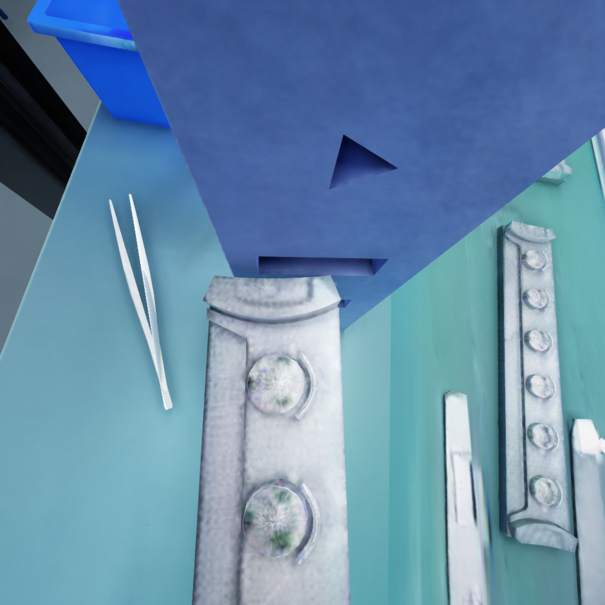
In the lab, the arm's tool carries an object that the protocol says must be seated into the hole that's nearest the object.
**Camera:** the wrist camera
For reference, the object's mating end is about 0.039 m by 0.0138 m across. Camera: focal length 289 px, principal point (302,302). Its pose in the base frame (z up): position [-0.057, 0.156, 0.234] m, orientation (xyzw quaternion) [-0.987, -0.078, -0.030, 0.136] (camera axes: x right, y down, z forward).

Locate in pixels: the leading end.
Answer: (274,282)

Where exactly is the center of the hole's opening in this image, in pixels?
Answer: (319,267)

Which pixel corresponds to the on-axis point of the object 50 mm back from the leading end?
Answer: (272,458)

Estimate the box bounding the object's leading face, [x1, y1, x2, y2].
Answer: [211, 275, 336, 288]

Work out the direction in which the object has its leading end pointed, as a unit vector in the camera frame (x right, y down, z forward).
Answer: [-0.01, -0.98, 0.22]

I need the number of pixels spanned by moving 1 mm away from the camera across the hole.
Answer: 1.2

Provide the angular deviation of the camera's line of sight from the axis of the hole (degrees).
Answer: 68°

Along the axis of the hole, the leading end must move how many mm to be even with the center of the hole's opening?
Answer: 5 mm

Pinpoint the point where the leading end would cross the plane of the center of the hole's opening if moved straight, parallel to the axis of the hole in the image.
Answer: (274,266)

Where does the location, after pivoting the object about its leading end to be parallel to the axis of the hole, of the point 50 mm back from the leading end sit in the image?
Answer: (272,460)

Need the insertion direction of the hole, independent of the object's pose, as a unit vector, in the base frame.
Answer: [-0.16, 0.99, 0.00]

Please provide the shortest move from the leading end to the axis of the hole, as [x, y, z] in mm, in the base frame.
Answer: [14.2, 2.3, 0.0]

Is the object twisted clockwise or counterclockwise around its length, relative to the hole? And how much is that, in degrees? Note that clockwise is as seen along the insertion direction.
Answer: Counterclockwise, 3°

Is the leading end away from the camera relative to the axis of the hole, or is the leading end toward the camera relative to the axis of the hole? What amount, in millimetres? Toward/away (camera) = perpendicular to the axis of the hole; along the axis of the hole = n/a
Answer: Toward, 1 mm

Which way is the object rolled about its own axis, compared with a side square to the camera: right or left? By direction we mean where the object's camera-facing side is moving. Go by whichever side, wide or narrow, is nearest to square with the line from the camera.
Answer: Left

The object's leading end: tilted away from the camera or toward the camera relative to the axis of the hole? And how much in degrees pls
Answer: Toward, 3°

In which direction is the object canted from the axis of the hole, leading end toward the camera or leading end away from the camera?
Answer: Toward
